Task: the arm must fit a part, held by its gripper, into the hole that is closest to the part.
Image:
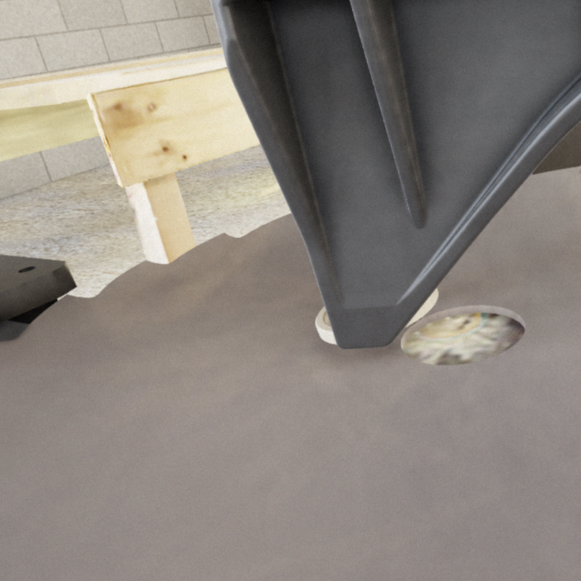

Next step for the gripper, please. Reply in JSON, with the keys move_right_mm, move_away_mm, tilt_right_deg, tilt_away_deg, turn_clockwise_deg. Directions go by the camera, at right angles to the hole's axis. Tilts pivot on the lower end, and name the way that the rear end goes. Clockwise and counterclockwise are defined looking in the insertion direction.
{"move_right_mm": 19.0, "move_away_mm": -5.8, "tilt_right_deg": 8, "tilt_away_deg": -1, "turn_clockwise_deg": 0}
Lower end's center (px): [379, 312]
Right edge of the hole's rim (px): [524, 320]
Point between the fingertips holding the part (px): [383, 312]
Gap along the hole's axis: 7.1 mm
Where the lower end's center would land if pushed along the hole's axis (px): [384, 337]
